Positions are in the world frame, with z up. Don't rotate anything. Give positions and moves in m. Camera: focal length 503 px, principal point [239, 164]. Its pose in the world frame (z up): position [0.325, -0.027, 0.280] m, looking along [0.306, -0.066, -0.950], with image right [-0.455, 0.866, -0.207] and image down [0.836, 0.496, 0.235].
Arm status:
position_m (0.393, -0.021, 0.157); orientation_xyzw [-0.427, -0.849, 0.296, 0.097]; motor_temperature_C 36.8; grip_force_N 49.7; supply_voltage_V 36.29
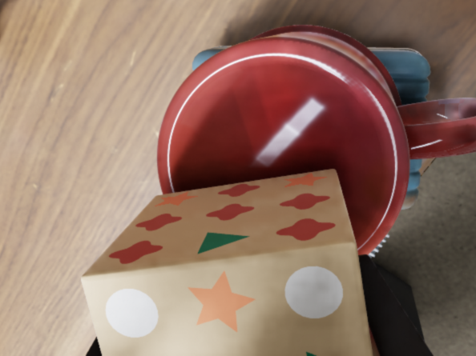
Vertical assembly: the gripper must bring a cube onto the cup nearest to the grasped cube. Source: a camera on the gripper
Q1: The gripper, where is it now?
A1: (0.393, -0.021, 0.157)
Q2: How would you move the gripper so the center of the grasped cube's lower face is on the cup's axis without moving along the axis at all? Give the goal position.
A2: (0.365, -0.032, 0.157)
